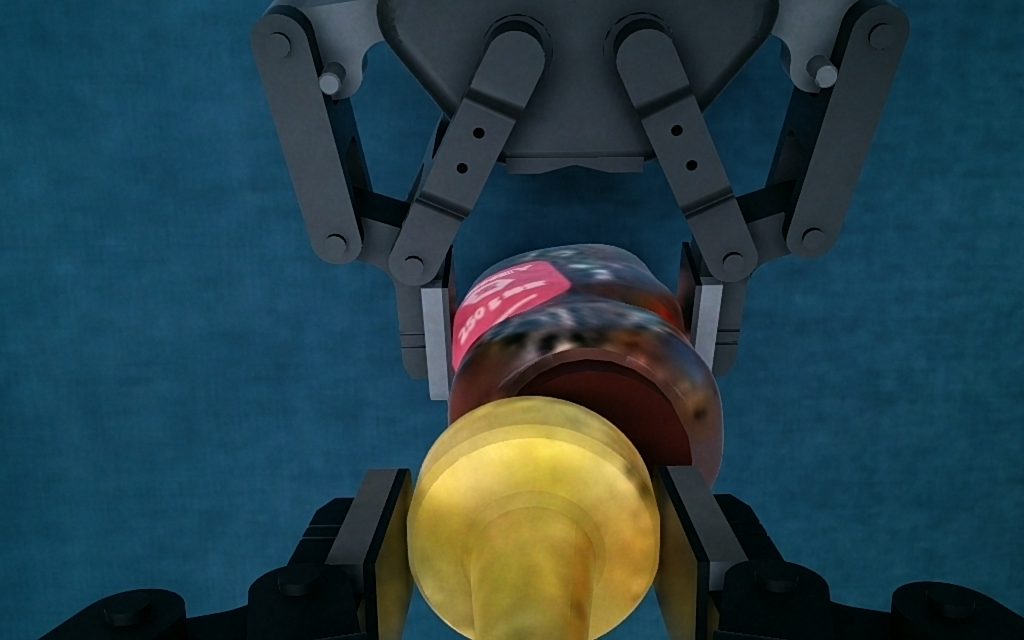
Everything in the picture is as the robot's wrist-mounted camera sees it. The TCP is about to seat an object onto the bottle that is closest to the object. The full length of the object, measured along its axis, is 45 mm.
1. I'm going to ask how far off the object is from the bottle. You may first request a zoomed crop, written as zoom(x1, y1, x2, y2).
zoom(180, 20, 800, 640)
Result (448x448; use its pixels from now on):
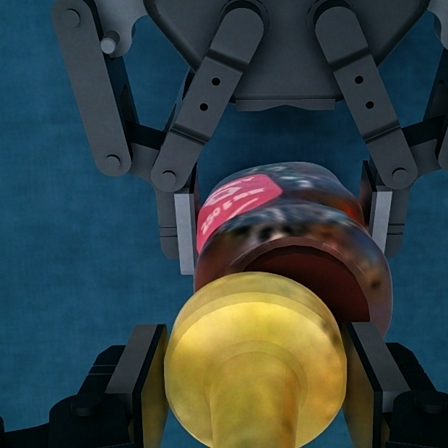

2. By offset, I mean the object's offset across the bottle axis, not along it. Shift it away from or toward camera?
Toward

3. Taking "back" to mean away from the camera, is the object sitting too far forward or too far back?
too far back

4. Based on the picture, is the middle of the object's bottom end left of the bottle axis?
Yes

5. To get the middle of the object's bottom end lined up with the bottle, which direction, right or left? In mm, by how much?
11.9 mm right

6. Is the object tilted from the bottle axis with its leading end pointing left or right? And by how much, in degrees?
2° right

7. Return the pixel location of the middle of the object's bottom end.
(254, 351)

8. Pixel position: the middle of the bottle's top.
(298, 322)

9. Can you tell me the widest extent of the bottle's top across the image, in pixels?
142

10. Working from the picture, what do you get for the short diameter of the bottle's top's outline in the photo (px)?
132

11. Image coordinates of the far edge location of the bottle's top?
(308, 387)

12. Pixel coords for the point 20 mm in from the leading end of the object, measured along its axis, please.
(255, 394)

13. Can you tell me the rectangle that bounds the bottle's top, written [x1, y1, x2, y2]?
[228, 254, 369, 387]

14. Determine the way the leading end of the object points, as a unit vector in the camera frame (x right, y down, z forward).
[0.02, -0.26, 0.96]

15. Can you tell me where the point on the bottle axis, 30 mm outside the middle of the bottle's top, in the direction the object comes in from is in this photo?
(311, 372)

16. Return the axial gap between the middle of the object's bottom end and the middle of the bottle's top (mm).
11.0

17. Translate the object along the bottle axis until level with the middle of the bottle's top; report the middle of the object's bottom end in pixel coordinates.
(253, 334)
